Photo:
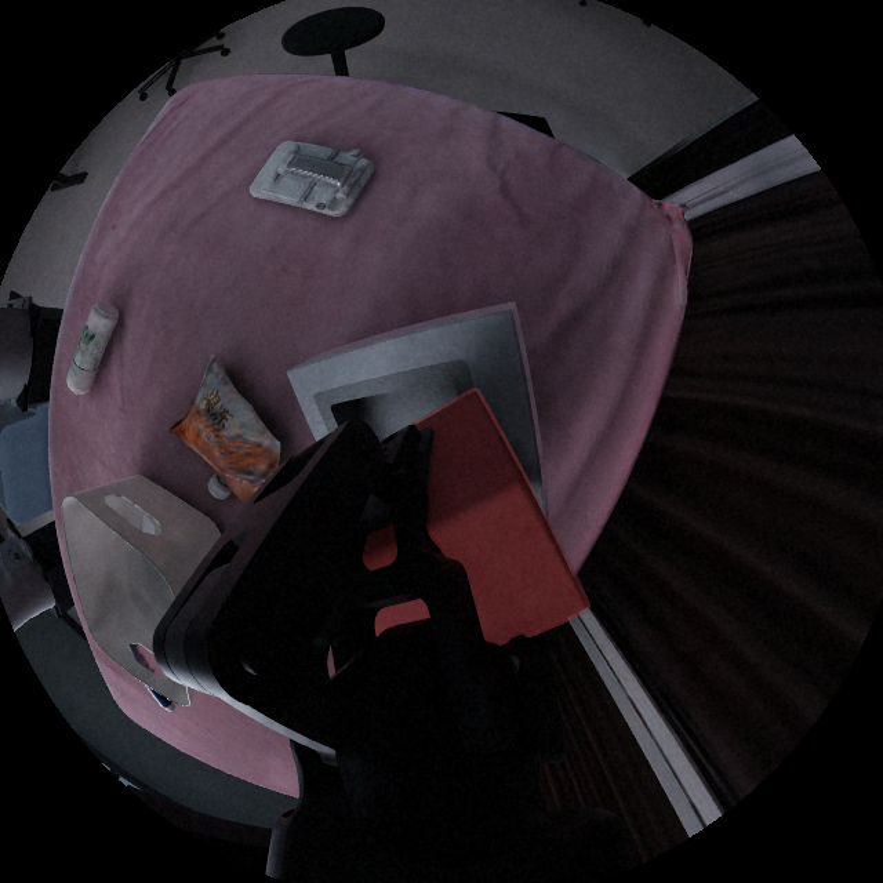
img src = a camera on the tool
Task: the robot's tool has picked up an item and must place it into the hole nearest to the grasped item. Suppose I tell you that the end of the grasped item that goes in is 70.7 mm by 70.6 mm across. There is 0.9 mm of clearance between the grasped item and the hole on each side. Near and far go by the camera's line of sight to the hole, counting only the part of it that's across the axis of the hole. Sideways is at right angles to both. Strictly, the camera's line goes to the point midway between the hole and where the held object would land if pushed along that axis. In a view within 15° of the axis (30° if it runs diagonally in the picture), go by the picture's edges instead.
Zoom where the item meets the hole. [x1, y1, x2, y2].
[260, 310, 660, 710]
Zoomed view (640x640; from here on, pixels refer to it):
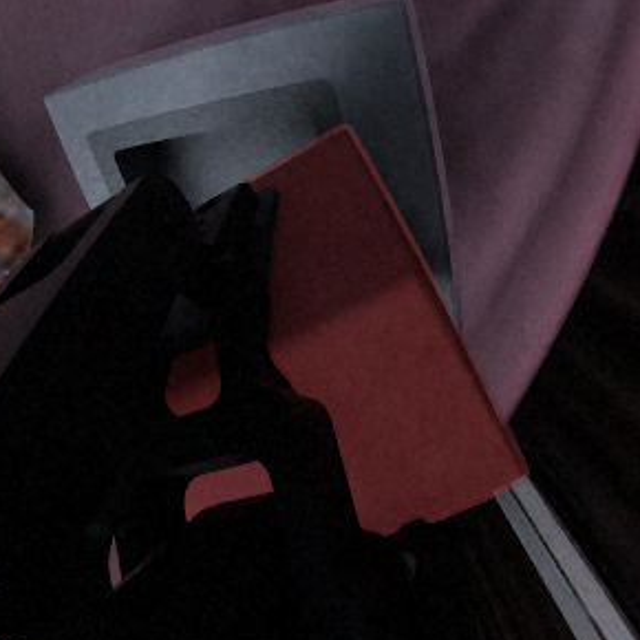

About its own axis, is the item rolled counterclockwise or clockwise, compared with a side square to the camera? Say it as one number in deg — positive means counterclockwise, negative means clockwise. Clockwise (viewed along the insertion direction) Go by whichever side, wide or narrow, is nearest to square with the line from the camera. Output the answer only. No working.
24

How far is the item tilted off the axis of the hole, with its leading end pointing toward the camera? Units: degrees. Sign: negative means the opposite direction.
-11

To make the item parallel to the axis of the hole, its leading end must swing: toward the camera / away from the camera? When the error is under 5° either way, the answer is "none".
Toward

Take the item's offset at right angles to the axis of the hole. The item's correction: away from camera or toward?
Away from the camera.

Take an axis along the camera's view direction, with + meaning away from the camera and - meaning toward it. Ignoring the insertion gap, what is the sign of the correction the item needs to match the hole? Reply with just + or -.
+

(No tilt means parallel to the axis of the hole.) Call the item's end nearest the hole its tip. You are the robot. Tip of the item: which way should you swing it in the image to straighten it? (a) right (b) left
a

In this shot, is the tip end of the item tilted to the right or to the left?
It's tilted to the left.

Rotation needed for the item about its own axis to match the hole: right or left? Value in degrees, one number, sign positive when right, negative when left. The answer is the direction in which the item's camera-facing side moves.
15

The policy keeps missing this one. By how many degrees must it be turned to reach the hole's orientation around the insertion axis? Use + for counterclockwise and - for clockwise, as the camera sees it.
-15°

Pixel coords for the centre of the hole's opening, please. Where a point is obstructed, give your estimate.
(235,230)

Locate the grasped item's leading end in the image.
(297,275)

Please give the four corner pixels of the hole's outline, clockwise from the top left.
(111,151), (309,110), (361,308), (184,315)

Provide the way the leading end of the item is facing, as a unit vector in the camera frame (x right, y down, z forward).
[-0.06, -0.45, 0.89]

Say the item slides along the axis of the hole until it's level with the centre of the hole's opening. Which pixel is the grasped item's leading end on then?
(311,242)

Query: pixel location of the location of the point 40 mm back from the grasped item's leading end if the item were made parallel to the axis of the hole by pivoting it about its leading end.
(256,374)
